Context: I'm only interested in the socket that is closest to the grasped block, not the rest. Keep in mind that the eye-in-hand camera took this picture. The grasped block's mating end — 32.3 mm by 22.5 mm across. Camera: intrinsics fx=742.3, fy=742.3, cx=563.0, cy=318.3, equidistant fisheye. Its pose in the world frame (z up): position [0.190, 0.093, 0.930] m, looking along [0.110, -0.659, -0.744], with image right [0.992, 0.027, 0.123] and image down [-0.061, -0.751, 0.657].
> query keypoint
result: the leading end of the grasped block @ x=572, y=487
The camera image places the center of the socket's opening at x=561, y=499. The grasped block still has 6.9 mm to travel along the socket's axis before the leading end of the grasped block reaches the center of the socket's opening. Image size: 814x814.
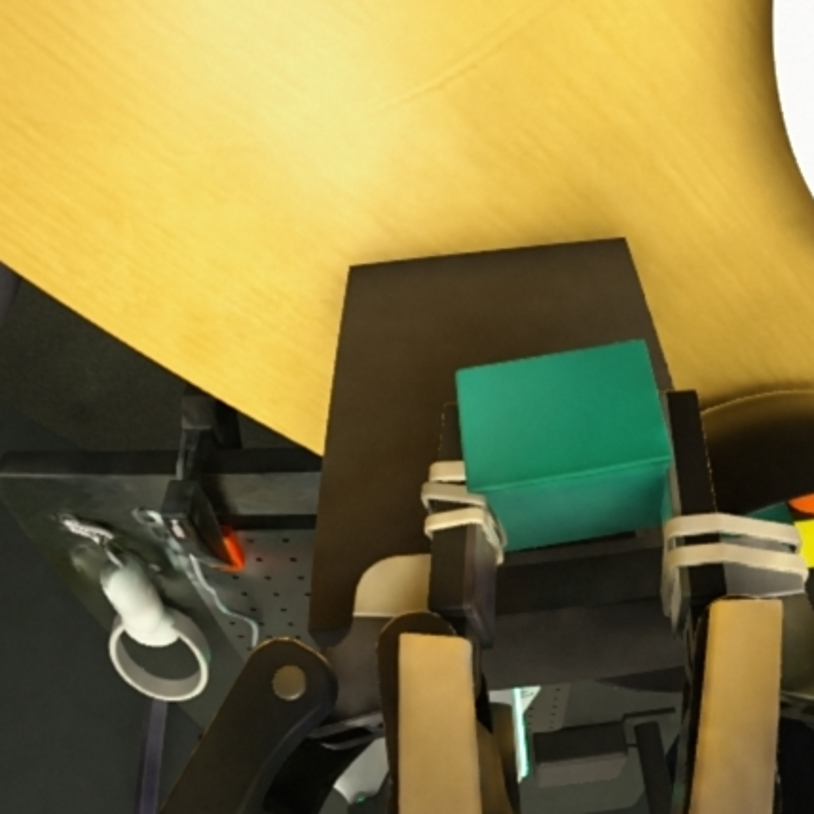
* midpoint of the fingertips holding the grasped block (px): x=572, y=425
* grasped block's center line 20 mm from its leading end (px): x=565, y=447
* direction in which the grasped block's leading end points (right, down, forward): [0.08, 0.55, 0.83]
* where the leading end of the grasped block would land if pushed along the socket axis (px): x=573, y=506

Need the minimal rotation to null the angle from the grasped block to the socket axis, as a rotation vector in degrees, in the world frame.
[-14, -1, -5]

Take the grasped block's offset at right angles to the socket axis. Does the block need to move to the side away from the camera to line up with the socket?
Yes

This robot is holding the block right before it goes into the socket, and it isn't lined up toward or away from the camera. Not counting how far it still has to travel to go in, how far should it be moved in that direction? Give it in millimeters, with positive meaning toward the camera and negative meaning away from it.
-2 mm

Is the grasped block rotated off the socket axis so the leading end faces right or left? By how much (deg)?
right, 3°

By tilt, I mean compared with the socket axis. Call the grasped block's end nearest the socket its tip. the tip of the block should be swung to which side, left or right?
left

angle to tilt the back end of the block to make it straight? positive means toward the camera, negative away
-15°

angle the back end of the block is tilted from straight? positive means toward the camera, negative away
+15°

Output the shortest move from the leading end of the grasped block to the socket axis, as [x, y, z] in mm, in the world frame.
[-2.1, -0.1, -2.2]

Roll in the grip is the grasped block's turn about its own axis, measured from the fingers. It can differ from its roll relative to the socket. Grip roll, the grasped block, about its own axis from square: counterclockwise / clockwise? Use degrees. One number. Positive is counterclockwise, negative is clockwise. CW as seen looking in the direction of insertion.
6

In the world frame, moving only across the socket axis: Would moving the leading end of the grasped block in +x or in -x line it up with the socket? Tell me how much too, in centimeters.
-x, 0.2 cm

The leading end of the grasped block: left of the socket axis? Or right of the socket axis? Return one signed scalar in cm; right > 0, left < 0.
0.2

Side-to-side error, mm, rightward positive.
2 mm

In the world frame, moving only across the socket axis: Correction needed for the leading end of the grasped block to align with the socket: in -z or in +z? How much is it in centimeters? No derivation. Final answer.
-z, 0.2 cm
